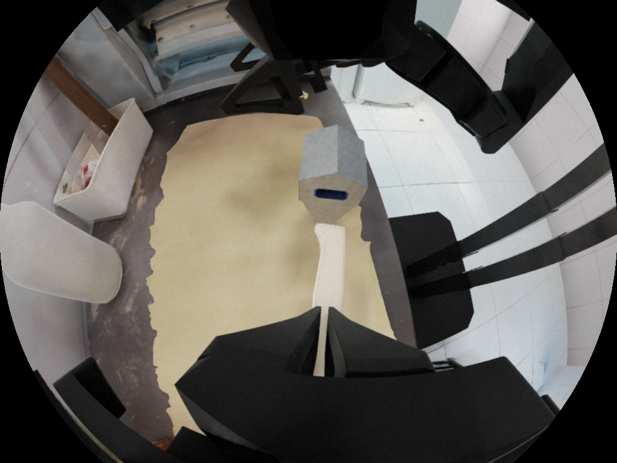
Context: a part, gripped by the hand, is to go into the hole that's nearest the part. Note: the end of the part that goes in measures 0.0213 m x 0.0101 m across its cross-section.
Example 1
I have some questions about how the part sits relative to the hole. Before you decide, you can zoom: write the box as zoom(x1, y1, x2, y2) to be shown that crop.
zoom(270, 150, 450, 330)
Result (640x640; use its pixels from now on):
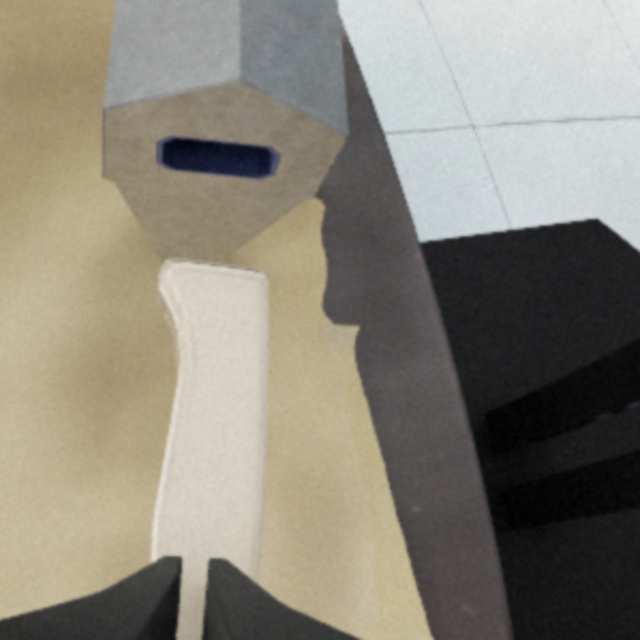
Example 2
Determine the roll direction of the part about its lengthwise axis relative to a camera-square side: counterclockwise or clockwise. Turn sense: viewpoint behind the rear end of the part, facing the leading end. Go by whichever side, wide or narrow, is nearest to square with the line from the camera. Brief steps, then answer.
Across its leading end, its midline runs from (163, 263) to (263, 276)
Square to the camera, that would run from (162, 267) to (265, 272)
So it's rolled about 9° clockwise
So: Clockwise
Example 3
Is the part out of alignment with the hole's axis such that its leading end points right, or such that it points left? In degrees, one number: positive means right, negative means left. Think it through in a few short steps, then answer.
Leading end at (213, 269)
50 mm back along its center line: (197, 534)
If it were straight, that would be at (199, 537)
The difference has a component of 1.6 px left
At about 5.86 px/mm, that's 1.6 / 5.86 = 0.3 mm
Its rear end leans asin(0.3 / 50) = 0° that way
So: 0
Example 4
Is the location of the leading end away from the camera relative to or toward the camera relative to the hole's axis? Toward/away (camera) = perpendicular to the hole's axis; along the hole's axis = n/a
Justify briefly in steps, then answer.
Leading end at (213, 269), hole at (217, 158)
Gap along the axis ≈ 26.5 mm
Pushed straight in, it lands at (218, 150)
Its miss has a component of 8.2 px toward the camera
Scale that way ≈ 2.47 px/mm
Offset = 8.2 / 2.47 = 3.3 mm
So: Toward
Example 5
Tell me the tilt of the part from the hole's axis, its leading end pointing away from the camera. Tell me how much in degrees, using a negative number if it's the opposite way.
7
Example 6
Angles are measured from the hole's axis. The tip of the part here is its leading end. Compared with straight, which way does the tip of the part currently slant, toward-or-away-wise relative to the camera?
Away from the camera
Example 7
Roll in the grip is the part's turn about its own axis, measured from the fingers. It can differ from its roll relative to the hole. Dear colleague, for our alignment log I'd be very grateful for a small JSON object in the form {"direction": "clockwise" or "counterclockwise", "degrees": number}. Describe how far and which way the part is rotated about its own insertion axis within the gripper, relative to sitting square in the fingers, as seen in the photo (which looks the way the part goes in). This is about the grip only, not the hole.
{"direction": "clockwise", "degrees": 10}
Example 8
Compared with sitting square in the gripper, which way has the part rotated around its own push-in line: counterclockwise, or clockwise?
It has rotated clockwise, by 10 degrees.
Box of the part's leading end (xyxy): [163, 253, 264, 285]
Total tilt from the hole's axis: 7°
